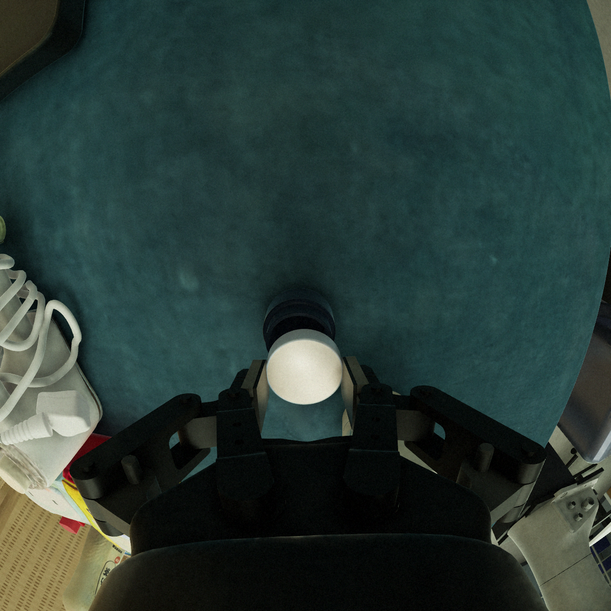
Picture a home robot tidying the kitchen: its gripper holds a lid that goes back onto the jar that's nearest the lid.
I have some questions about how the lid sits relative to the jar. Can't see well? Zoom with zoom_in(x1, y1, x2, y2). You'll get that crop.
zoom_in(210, 260, 370, 420)
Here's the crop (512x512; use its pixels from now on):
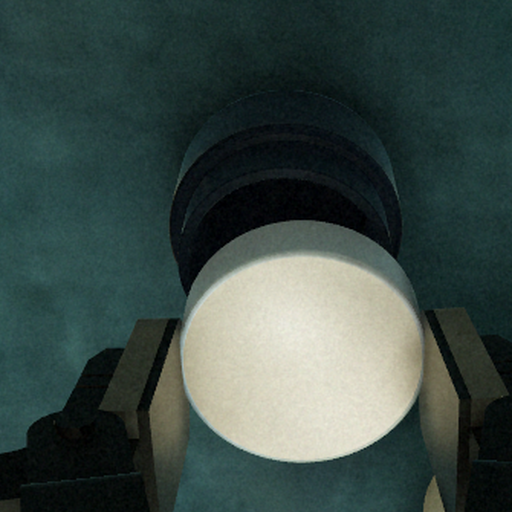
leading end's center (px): (301, 327)
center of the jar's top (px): (285, 265)
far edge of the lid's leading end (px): (301, 423)
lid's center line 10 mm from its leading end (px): (302, 358)
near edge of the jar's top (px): (285, 166)
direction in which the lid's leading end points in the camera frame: [-0.02, -0.32, 0.95]
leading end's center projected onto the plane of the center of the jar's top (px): (301, 319)
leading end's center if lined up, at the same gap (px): (285, 273)
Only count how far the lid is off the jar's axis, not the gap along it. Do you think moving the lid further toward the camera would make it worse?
No
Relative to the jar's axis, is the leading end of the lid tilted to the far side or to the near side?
far side
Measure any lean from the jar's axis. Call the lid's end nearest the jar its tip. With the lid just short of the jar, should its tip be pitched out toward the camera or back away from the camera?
Out toward the camera
